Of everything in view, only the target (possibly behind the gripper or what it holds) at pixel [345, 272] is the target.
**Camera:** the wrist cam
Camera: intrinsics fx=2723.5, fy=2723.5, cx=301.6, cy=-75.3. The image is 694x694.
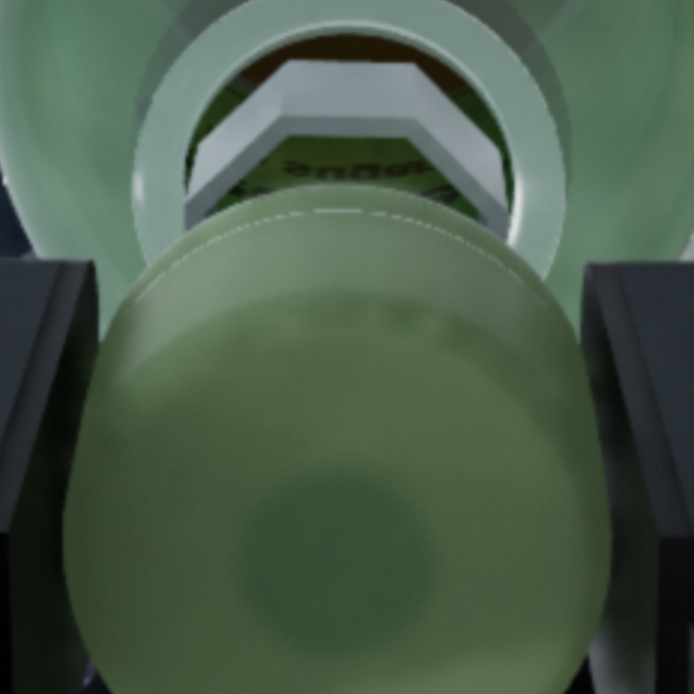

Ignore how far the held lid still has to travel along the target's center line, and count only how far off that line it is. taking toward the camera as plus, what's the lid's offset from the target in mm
+1.5 mm
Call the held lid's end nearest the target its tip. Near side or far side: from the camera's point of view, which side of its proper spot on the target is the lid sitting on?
Near side
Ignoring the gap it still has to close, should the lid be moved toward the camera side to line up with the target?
No
